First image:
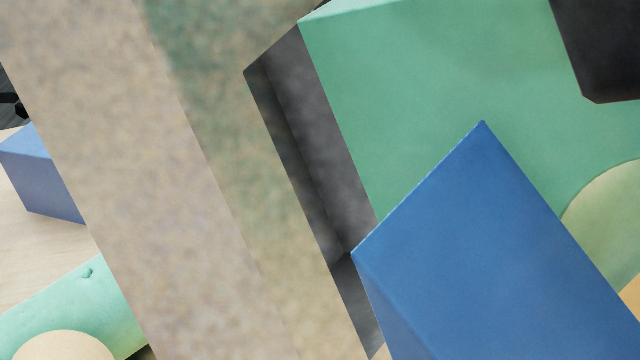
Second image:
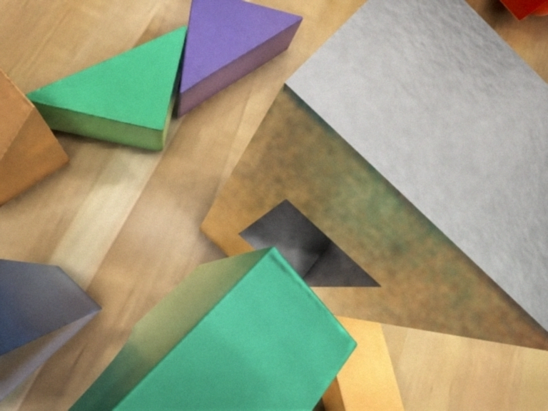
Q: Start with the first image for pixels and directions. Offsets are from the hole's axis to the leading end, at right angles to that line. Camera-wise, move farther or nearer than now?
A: Farther
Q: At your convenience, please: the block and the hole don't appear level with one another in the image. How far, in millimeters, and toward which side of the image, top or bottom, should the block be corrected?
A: Toward the bottom, 6.1 mm
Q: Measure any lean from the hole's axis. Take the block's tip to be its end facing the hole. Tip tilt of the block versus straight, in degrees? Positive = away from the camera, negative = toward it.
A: +9°
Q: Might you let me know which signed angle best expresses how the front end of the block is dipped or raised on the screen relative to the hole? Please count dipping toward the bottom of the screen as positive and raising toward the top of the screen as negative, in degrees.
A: +3°
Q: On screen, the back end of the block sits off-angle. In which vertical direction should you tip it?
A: Down
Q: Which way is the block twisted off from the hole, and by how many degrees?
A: Clockwise, 7°
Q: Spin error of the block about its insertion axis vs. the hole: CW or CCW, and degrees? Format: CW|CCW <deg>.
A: CW 7
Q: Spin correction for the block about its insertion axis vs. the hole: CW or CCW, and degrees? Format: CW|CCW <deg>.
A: CCW 7
